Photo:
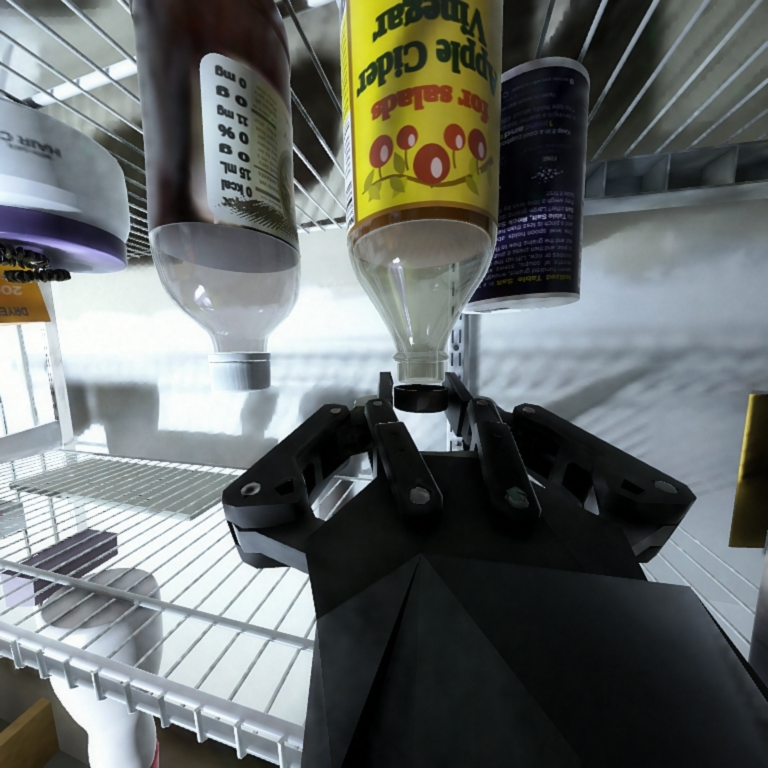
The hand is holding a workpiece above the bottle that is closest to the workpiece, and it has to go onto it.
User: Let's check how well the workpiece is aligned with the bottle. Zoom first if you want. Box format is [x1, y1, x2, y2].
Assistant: [370, 340, 470, 440]
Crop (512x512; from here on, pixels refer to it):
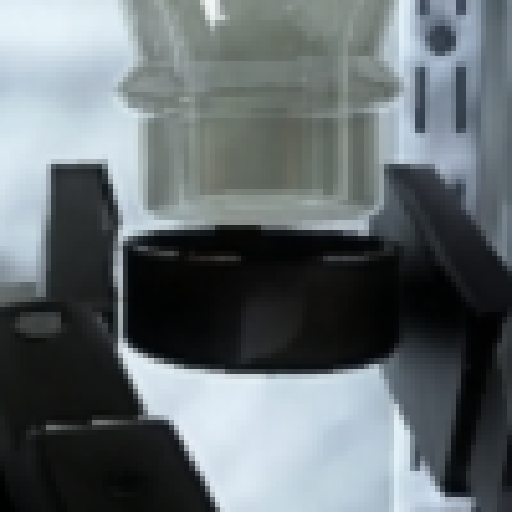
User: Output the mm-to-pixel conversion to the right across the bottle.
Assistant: 10.0
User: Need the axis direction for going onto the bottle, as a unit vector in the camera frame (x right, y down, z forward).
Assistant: [-0.02, -0.99, -0.12]
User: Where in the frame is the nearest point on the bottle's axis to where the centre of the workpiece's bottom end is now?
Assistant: (257, 253)
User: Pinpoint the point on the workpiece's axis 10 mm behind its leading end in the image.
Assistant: (259, 333)
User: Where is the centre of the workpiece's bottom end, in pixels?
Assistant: (260, 241)
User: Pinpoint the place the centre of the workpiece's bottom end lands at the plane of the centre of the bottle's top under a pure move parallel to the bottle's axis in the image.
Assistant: (260, 203)
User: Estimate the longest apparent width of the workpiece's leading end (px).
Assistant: 284 px
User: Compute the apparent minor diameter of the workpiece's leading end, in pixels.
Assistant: 36 px
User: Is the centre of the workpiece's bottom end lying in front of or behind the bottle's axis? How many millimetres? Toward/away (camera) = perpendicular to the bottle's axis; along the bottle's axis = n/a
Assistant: Can't tell exactly from this view: somewhere between 0.0 mm and 20.0 mm behind. I'd look again from closer, or from another side.
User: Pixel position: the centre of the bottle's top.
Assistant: (257, 213)
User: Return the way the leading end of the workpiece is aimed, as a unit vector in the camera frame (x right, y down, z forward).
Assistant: [0.00, -0.99, -0.12]
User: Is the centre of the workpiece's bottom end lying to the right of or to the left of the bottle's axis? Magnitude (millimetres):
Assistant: right, 0.3 mm
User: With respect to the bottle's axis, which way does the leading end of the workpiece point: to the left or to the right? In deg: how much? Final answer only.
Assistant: right, 1°
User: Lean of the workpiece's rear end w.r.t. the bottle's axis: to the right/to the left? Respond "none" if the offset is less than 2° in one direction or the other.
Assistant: none
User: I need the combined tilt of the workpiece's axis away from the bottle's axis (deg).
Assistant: 1°
